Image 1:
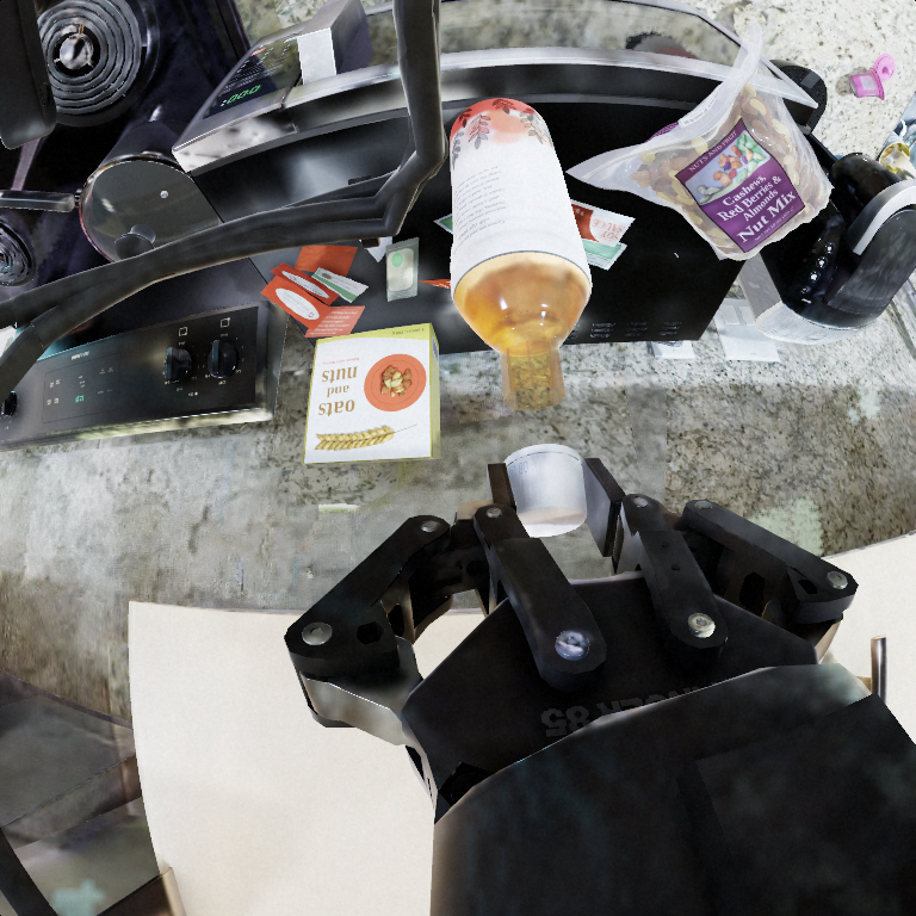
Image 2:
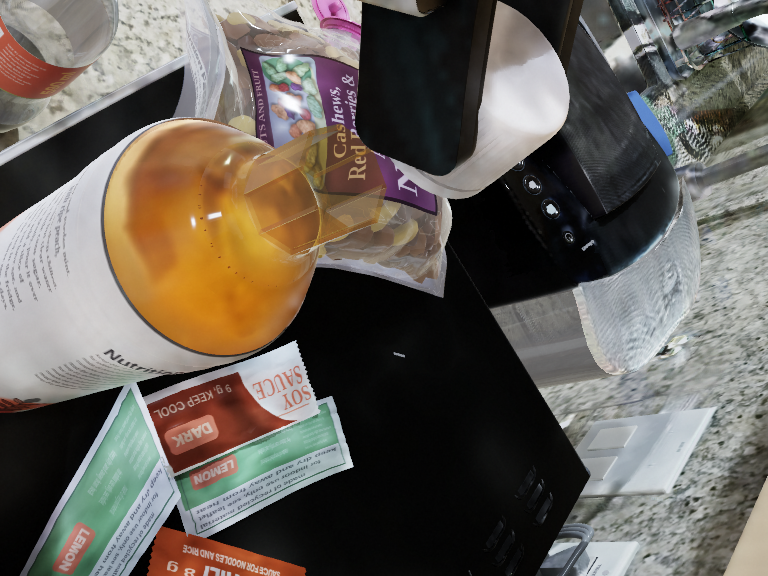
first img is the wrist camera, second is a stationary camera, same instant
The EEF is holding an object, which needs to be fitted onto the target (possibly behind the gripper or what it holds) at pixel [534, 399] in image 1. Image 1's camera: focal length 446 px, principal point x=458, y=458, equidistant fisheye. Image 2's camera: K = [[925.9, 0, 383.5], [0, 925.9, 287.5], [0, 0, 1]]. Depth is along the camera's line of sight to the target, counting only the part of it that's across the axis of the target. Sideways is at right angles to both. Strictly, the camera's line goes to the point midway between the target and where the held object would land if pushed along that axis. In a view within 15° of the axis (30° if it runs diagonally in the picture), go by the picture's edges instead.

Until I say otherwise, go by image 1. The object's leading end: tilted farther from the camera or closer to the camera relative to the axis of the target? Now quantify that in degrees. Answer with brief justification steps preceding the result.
If it were straight, the object would be seen about 73° from end-on
It's seen about 61° from end-on
Its rear end leans 73 - 61 = 12° closer to the camera, so its leading end points farther from the camera
So: Farther, 12°
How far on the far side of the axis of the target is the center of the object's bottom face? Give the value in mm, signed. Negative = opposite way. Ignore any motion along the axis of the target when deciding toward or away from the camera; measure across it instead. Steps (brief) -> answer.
Image 1: leading end at x=541, y=465, target at x=534, y=399
Image 2: leading end at x=435, y=130, target at x=344, y=177
Let g be the gap along the axis, d the offset away from image 1's camera, and s the offset to the right in image 1
s ≈ -0.2 mm
In image 1 it looks 25.6 mm out along the axis: 0.9 g + 0.43 d = 25.6
In image 2 it looks -0.8 mm across the axis (down is positive): 0.96 d - 0.27 s = -0.8
Solving: g = 28.9 mm, d = -0.9 mm
So: -0.9
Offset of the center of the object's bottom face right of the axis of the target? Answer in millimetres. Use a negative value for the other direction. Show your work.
Leading end at x=541, y=465, target at x=534, y=399
Gap along the axis ≈ 28.8 mm
Pushed straight on, it lands at x=533, y=398
Its miss has a component of 0.5 px left
Scale that way ≈ 2.42 px/mm
Offset = 0.5 / 2.42 = 0.2 mm
So: -0.2
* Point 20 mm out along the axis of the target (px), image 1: x=540, y=444
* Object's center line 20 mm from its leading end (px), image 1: x=546, y=512
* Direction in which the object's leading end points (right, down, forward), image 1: [0.00, -0.86, 0.52]
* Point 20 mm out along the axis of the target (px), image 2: x=407, y=148
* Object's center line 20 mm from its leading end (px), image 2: x=498, y=75
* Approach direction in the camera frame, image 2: [-0.68, 0.22, 0.70]
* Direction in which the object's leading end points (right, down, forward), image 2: [-0.54, 0.38, 0.75]
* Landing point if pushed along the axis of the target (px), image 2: x=342, y=174
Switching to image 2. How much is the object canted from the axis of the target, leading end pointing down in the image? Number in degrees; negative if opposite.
+12
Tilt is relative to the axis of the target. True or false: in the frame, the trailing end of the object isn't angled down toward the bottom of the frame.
True
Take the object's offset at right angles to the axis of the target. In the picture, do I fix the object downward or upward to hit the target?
Fix it downward in the picture.
